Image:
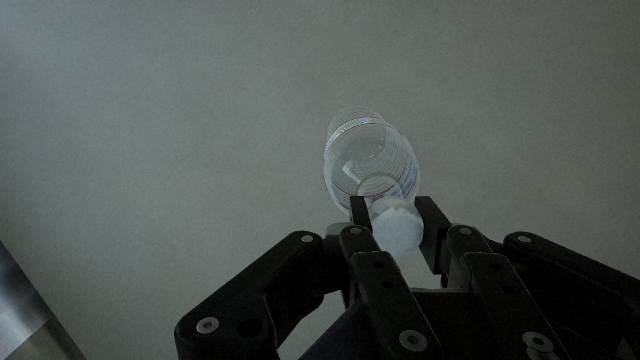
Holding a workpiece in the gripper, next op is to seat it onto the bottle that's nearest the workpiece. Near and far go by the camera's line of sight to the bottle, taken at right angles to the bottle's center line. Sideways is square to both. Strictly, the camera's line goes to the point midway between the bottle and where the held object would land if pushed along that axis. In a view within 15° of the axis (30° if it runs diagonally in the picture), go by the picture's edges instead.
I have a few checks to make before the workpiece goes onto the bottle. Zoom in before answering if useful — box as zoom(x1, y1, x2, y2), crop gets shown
zoom(330, 170, 440, 280)
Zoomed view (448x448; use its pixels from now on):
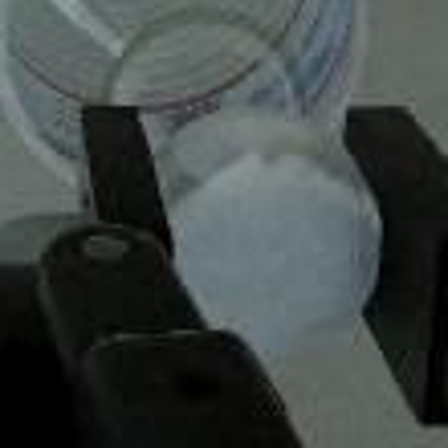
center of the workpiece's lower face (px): (245, 213)
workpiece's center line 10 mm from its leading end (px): (262, 253)
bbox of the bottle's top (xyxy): [124, 53, 303, 218]
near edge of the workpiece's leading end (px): (207, 113)
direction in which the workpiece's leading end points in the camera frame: [0.02, -0.33, 0.94]
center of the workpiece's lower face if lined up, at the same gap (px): (225, 167)
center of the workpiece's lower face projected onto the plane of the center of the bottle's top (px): (233, 181)

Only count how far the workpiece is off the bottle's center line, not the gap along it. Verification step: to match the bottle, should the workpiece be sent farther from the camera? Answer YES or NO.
NO

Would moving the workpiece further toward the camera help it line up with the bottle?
Yes

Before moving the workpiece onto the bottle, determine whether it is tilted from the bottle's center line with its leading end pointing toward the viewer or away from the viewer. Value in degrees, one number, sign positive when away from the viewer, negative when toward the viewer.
-1

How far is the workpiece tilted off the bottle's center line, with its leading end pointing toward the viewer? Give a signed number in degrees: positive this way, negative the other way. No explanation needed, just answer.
1

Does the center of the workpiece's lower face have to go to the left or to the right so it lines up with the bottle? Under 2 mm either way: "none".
none
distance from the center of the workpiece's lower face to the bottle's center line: 6.7 mm
